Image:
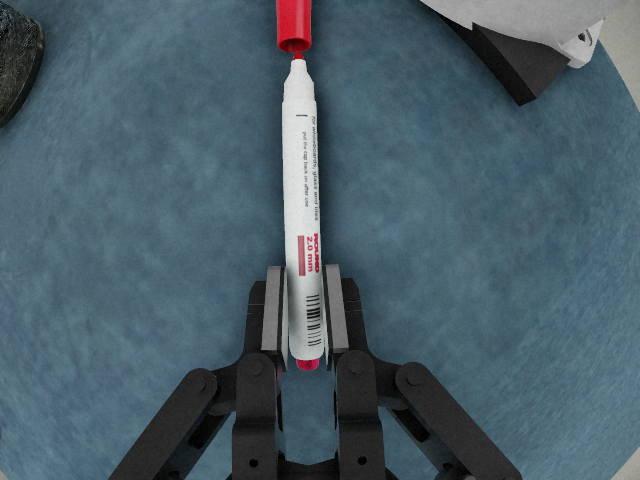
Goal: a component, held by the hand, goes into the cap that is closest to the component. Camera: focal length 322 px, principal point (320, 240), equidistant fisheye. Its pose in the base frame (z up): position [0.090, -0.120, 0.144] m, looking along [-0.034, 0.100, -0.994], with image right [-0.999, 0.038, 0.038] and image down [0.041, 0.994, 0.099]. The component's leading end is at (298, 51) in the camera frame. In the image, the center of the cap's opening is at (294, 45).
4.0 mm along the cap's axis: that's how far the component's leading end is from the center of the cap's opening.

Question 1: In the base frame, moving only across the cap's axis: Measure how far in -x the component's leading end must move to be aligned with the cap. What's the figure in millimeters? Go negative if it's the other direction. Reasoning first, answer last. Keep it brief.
Move right ≈ -1.8 mm, along [-1.00, 0.00, -0.02]
Move away from the camera ≈ 1.5 mm, along [0.02, 0.00, -1.00]
x: -1.8 × -1.0 + 1.5 × 0.02 = 1.8 mm
=> -1.8

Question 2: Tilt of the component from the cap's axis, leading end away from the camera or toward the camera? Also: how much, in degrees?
away, 1°

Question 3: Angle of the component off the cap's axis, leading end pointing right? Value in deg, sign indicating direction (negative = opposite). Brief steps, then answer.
Leading end at (298, 51)
50 mm back along its center line: (300, 157)
If it were straight, that would be at (301, 157)
The difference has a component of 1.2 px left
At about 2.4 px/mm, that's 1.2 / 2.4 = 0.5 mm
Its back end leans asin(0.5 / 50) = 1° that way, so its leading end points right
=> 1

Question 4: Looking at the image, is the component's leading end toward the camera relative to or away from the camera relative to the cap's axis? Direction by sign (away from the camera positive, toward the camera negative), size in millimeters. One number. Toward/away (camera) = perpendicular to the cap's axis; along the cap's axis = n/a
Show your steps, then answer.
Leading end at (298, 51), cap at (294, 45)
Gap along the axis ≈ 4.0 mm
Pushed straight in, it lands at (298, 43)
Its miss has a component of 1.5 px toward the camera
Scale that way ≈ 1.01 px/mm
Offset = 1.5 / 1.01 = 1.5 mm
=> -1.5

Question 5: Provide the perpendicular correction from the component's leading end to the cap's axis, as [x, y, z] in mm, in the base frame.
[1.8, 0.0, -1.5]

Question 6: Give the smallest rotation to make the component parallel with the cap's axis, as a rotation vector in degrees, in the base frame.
[-1, 0, 1]

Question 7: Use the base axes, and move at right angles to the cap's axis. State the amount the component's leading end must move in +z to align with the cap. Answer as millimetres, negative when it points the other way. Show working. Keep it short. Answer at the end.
Move right ≈ -1.8 mm, along [-1.00, 0.00, -0.02]
Move away from the camera ≈ 1.5 mm, along [0.02, 0.00, -1.00]
z: -1.8 × -0.02 + 1.5 × -1.0 = -1.5 mm
=> -1.5

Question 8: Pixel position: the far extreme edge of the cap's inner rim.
(294, 51)

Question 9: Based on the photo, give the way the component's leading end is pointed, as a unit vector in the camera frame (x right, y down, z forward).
[-0.03, -1.00, -0.08]
